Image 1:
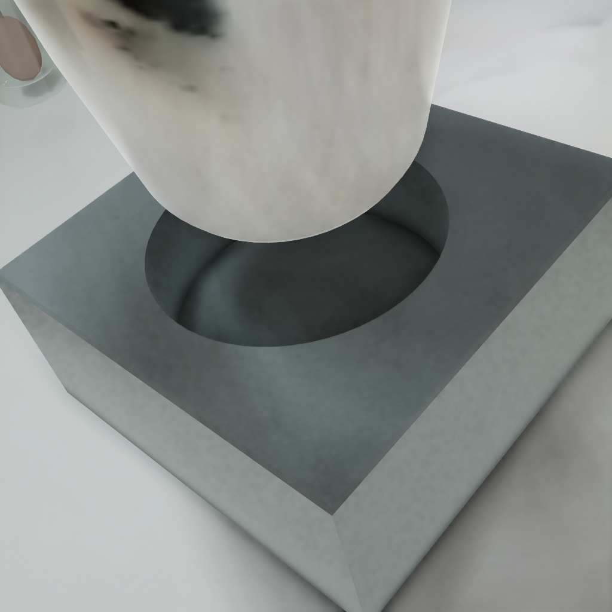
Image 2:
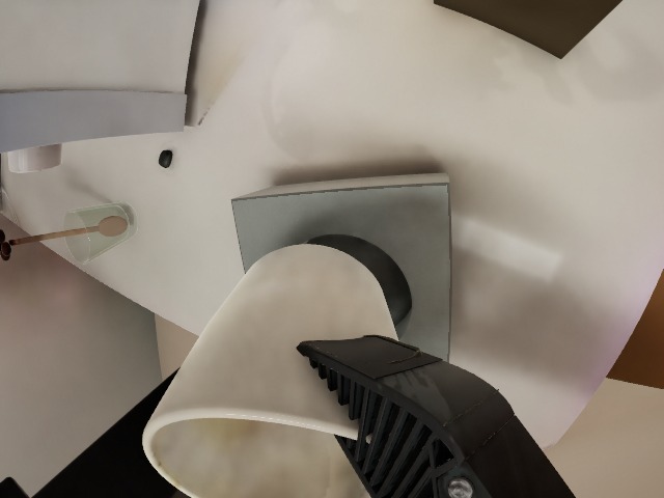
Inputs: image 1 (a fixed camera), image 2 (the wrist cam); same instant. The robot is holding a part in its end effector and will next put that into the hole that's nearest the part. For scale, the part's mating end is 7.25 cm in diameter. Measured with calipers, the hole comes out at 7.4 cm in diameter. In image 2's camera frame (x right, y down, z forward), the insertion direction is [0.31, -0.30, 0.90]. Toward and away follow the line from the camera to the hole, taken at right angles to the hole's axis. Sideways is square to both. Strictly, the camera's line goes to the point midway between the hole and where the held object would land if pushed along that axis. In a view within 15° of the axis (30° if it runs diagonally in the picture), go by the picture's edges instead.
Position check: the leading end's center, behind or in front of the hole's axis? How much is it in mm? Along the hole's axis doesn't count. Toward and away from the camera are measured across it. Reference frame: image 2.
2.6 mm in front
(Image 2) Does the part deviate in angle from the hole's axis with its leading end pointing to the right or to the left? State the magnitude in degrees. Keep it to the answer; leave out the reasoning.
17 deg left
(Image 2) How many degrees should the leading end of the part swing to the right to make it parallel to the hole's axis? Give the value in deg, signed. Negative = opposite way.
17
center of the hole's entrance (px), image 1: [293, 229]
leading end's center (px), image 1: [279, 124]
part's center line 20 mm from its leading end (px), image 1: [265, 63]
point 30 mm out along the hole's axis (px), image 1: [266, 124]
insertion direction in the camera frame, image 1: [0.18, 0.68, 0.71]
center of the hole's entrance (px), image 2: [341, 302]
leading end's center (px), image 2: [311, 305]
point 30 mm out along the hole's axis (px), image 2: [322, 330]
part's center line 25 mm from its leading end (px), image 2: [305, 341]
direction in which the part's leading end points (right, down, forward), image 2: [0.05, -0.46, 0.89]
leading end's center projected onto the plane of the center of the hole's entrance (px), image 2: [327, 286]
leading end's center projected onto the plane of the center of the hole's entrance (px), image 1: [297, 199]
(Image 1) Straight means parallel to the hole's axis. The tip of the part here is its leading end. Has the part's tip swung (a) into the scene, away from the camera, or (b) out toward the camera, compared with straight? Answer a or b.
a
